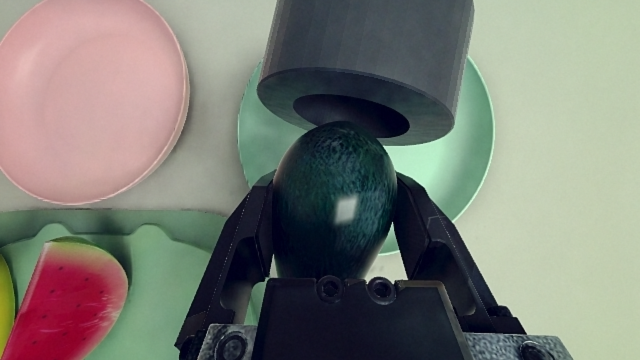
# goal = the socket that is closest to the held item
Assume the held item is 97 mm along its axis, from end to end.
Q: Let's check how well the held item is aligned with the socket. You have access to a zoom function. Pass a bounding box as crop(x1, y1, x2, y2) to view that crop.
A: crop(170, 0, 520, 350)
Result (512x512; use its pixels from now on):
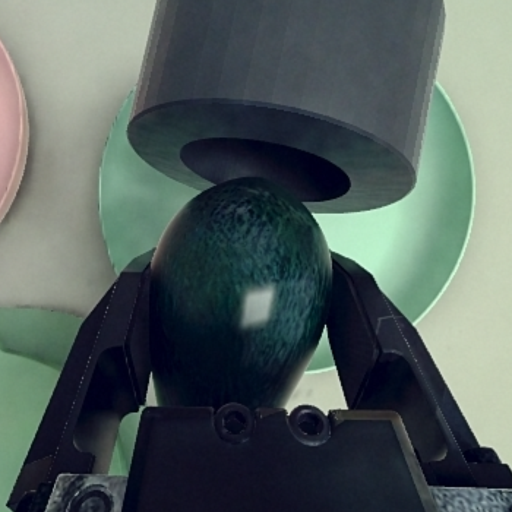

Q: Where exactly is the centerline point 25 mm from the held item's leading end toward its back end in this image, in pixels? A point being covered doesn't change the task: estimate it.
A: [245, 253]

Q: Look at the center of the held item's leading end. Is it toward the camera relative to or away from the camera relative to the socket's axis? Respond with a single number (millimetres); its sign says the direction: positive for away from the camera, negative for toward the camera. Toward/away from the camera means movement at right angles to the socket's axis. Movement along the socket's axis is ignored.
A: -5

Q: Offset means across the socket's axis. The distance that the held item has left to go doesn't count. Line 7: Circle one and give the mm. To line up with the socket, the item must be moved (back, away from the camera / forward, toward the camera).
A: Back, away from the camera, 5 mm

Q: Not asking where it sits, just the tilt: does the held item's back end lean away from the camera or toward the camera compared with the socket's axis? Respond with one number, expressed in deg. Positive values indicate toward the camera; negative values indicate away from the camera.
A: 0

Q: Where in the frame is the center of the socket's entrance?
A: [262, 176]

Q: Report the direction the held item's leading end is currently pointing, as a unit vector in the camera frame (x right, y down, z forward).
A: [0.21, -0.98, 0.05]

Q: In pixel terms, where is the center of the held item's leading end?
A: [260, 179]
